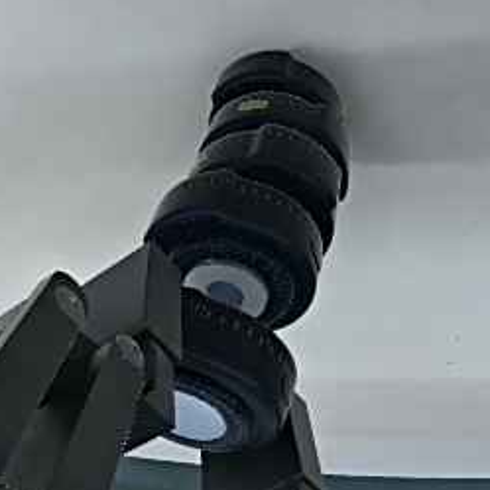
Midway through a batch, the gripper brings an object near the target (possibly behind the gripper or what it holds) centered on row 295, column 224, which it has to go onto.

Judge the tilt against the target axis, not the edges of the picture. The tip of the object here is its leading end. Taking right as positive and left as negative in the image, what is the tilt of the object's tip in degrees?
4°
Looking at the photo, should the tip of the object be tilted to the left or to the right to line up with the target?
To the left.
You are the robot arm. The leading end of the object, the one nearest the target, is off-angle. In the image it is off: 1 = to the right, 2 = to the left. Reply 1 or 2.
1
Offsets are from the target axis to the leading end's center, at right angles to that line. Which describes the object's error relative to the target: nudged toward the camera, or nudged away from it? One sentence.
It's nudged away from the camera.
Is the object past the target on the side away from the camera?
Yes
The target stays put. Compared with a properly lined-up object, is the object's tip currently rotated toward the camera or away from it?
The tip is rotated 4° toward the camera.
